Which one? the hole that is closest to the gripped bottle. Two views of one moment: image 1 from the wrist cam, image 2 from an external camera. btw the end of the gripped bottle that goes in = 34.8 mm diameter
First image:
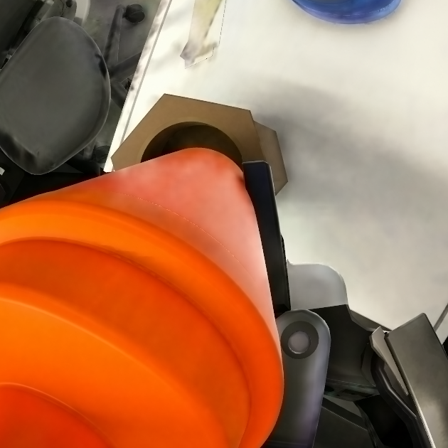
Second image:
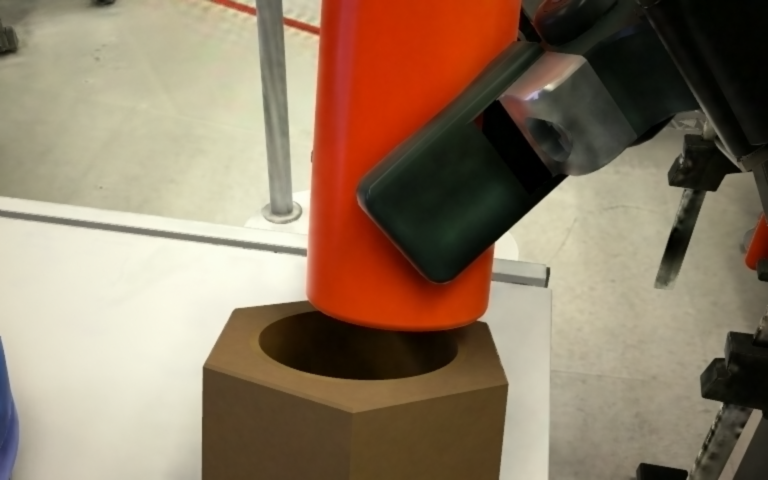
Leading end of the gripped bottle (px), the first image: (197, 200)
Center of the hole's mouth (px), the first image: (191, 175)
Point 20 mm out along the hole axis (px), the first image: (182, 183)
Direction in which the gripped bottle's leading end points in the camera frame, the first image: [0.19, -0.12, 0.97]
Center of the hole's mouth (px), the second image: (358, 340)
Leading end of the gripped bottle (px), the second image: (396, 302)
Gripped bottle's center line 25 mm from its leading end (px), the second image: (406, 173)
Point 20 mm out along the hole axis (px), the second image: (364, 237)
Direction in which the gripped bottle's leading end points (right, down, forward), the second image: [-0.08, 0.97, 0.24]
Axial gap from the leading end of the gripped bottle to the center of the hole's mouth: 6 mm
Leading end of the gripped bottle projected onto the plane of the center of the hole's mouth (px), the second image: (393, 334)
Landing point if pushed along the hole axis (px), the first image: (199, 197)
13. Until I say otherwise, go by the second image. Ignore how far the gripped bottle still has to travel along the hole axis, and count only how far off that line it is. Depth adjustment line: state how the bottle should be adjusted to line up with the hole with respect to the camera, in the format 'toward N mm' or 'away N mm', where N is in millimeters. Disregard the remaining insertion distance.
toward 5 mm
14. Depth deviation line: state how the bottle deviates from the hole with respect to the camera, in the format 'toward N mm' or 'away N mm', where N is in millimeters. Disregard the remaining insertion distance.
away 5 mm
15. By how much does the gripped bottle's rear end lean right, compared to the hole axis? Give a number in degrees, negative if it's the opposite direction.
+1
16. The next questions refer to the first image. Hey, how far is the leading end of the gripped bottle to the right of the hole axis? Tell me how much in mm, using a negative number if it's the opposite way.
+3
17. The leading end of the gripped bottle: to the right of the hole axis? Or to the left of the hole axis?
Right
